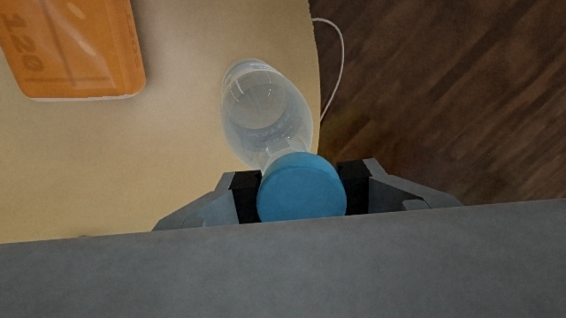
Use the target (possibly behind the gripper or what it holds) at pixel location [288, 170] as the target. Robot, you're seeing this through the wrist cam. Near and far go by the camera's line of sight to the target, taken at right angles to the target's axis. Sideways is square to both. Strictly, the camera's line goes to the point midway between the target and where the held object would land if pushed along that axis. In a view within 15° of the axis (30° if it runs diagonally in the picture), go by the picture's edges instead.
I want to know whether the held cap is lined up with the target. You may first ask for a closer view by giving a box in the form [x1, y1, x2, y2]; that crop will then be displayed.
[250, 90, 400, 240]
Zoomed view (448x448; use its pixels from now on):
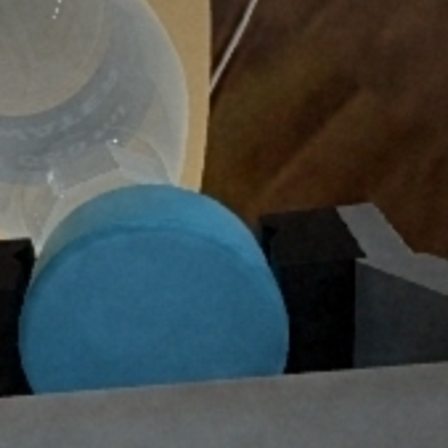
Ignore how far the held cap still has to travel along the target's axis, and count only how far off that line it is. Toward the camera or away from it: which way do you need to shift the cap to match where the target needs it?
Away
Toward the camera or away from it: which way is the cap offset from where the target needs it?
Toward
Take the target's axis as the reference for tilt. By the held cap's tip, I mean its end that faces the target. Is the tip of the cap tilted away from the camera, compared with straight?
Yes
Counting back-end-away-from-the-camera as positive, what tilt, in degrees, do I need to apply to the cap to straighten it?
13 degrees
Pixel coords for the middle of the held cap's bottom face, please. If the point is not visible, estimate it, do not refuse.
(149, 293)
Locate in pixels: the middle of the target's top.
(115, 240)
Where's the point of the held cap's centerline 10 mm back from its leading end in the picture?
(151, 328)
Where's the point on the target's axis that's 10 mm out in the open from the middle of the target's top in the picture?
(130, 271)
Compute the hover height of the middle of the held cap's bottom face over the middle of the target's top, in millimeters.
23.7
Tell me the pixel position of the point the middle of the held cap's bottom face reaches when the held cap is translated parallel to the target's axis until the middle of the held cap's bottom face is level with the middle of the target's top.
(110, 214)
